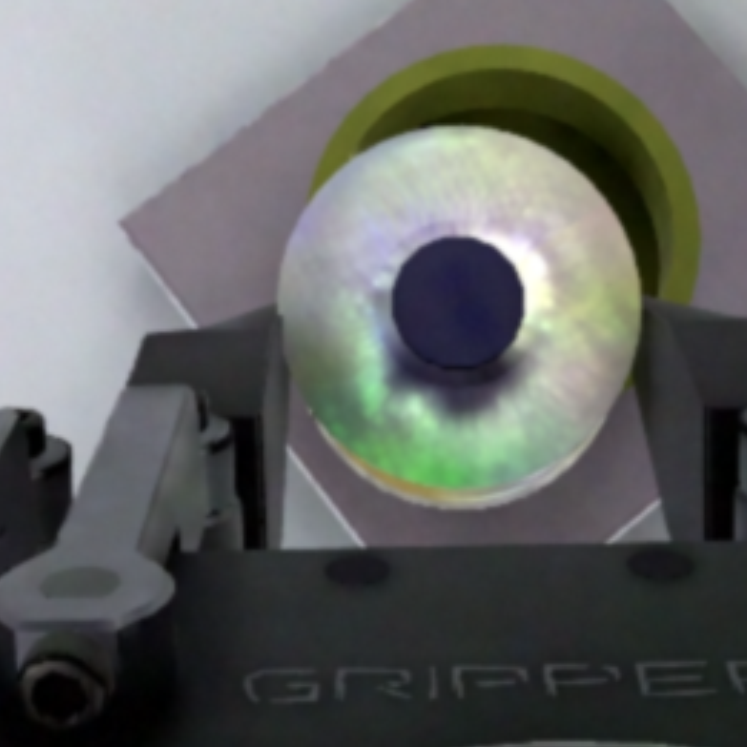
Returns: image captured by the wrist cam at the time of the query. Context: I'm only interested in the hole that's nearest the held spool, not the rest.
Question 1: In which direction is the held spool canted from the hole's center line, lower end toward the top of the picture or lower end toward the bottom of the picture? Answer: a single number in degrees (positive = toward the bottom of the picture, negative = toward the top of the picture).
-1.3
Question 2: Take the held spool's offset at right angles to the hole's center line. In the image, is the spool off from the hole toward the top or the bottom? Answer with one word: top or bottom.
bottom
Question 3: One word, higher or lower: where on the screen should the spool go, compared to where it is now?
higher
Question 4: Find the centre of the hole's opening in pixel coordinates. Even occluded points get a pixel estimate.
(501, 231)
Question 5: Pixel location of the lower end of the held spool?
(457, 344)
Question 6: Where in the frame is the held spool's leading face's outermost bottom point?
(461, 510)
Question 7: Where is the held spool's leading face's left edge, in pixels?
(296, 345)
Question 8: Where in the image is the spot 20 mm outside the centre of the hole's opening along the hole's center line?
(506, 191)
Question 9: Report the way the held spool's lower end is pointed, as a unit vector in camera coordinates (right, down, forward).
[0.07, 0.31, 0.95]
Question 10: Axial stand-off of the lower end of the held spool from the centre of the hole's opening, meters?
Unclear when looking along the axis: roughly 0.0040 to 0.0300 m. A side view would settle it.
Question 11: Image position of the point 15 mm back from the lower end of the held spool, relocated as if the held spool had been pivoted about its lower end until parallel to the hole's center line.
(458, 319)
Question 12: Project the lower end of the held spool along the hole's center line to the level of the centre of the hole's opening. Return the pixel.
(457, 356)
